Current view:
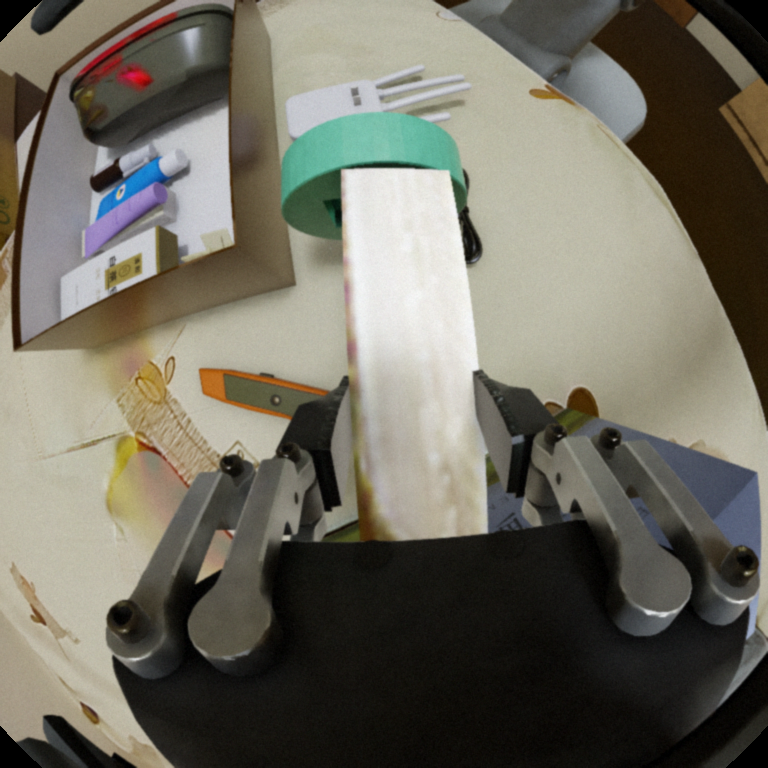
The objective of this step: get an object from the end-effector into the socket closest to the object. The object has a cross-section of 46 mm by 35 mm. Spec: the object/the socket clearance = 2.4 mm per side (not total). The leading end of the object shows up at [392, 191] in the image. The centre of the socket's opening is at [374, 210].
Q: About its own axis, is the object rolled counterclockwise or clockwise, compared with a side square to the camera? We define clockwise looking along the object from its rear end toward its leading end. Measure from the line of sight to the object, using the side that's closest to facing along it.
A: clockwise
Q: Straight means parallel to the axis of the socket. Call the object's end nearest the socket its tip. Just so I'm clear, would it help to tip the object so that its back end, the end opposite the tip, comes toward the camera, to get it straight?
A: No
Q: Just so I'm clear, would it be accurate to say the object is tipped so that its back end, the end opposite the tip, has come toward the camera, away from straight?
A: Yes
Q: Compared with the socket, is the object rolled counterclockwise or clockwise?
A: clockwise
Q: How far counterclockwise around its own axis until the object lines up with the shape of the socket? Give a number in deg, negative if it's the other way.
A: +7.4
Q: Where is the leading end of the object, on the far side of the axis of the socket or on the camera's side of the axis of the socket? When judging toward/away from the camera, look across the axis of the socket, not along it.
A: camera's side
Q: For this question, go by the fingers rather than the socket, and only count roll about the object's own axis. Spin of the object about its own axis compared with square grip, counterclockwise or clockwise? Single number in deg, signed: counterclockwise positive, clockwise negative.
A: -7.4
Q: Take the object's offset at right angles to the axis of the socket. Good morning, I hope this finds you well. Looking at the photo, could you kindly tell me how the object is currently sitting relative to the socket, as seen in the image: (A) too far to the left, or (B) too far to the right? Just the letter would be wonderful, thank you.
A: B
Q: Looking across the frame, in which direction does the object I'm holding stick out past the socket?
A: To the right.
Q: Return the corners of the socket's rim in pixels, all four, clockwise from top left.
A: [322, 200], [422, 190], [418, 220], [335, 227]
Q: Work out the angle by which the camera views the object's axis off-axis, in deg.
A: 53.6 degrees
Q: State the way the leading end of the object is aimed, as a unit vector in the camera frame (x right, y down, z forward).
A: [-0.07, -0.99, 0.10]
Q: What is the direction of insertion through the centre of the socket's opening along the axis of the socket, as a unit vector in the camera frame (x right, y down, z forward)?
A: [-0.08, -0.99, -0.06]
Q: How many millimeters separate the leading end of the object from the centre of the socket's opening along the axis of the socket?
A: 6.5 mm
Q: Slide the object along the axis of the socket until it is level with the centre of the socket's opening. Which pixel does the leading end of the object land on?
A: [390, 180]
